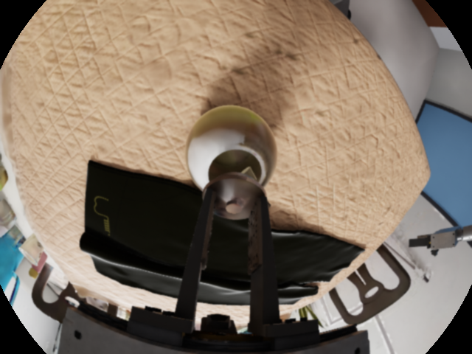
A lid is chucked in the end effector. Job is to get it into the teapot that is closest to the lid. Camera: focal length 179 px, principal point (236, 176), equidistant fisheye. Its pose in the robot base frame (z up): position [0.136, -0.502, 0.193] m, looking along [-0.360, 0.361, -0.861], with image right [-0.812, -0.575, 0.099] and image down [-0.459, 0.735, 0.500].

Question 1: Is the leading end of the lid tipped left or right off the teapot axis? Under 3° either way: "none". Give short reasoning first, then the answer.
Leading end at (235, 190)
10 mm back along its center line: (234, 200)
If it were straight, that would be at (236, 198)
The difference has a component of 2.4 px left
At about 1.44 px/mm, that's 2.4 / 1.44 = 1.7 mm
Its tail end leans asin(1.7 / 10) = 10° that way, so its leading end points right
Answer: Right
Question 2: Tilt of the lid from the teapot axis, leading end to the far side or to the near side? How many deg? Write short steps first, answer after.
If it were straight, the lid would be seen about 35° from end-on
It's seen about 47° from end-on
Its tail end leans 47 - 35 = 12° to the far side, so its leading end points to the near side
Answer: Near side, 12°
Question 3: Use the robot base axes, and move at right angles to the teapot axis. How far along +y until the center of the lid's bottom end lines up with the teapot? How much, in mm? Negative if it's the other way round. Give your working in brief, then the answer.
Move right ≈ 2.1 mm, along [-0.72, -0.69, 0.00]
Move to the far side ≈ -10.3 mm, along [-0.69, 0.72, 0.00]
y: 2.1 × -0.69 + -10.3 × 0.72 = -8.9 mm
Answer: -8.9
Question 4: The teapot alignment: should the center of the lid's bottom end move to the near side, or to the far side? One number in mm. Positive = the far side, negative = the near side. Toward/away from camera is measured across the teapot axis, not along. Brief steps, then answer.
Leading end at (235, 190), teapot at (235, 174)
Gap along the axis ≈ 4.6 mm
Pushed straight in, it lands at (234, 186)
Its miss has a component of 11.7 px to the far side
Scale that way ≈ 1.14 px/mm
Offset = 11.7 / 1.14 = 10.3 mm
Answer: -10.3
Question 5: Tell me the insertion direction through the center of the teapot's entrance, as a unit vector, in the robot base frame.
[0.00, 0.00, -1.00]
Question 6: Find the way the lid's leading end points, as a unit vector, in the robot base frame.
[0.01, -0.25, -0.97]
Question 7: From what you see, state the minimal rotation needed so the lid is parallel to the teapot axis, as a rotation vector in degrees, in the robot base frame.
[15, 1, 0]
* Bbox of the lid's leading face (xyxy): [211, 172, 258, 204]
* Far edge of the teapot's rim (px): (238, 196)
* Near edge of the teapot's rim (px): (230, 149)
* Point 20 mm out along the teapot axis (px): (238, 190)
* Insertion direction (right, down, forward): [-0.10, -0.50, 0.86]
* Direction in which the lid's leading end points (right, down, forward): [0.04, -0.67, 0.74]
